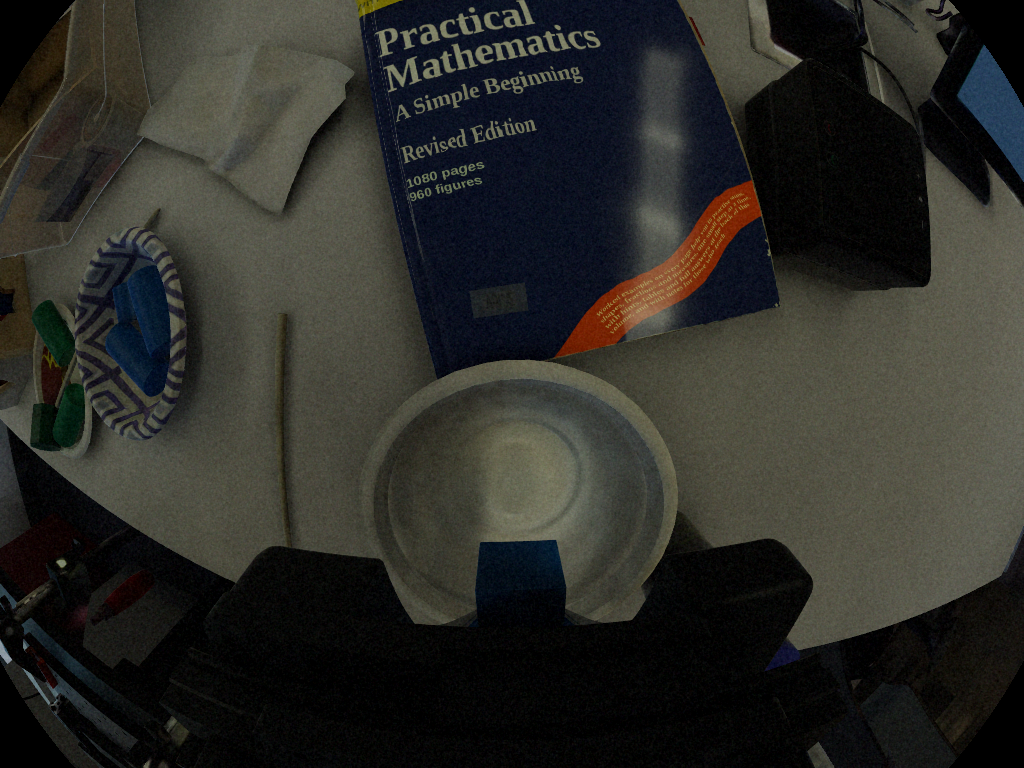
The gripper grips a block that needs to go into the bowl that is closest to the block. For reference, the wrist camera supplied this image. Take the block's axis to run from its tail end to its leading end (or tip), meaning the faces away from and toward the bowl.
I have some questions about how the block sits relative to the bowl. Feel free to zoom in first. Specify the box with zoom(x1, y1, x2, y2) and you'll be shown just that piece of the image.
zoom(250, 260, 740, 750)
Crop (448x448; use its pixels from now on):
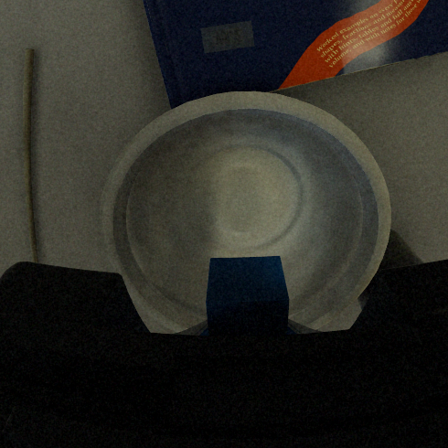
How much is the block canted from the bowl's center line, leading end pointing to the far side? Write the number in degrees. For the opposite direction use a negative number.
-1
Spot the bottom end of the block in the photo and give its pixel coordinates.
(246, 309)
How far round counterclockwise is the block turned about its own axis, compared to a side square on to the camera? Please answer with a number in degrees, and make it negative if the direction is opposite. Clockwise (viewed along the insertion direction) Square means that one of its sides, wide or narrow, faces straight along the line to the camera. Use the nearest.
-1
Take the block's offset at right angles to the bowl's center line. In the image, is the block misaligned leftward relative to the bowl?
Yes
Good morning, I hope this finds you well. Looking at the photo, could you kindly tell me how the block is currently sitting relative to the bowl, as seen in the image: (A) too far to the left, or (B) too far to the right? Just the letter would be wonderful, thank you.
A
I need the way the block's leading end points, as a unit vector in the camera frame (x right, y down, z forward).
[-0.02, -0.19, 0.98]
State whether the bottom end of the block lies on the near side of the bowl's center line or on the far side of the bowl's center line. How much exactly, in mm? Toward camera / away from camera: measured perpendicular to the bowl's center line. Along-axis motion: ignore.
18.7 mm to the far side
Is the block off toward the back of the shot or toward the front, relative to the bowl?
Toward the back
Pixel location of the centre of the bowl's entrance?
(246, 242)
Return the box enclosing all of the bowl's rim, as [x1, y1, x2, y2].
[112, 111, 376, 337]
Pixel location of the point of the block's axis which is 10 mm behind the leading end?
(246, 323)
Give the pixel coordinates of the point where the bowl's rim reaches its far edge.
(251, 338)
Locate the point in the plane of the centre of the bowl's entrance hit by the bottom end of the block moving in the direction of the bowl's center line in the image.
(244, 272)
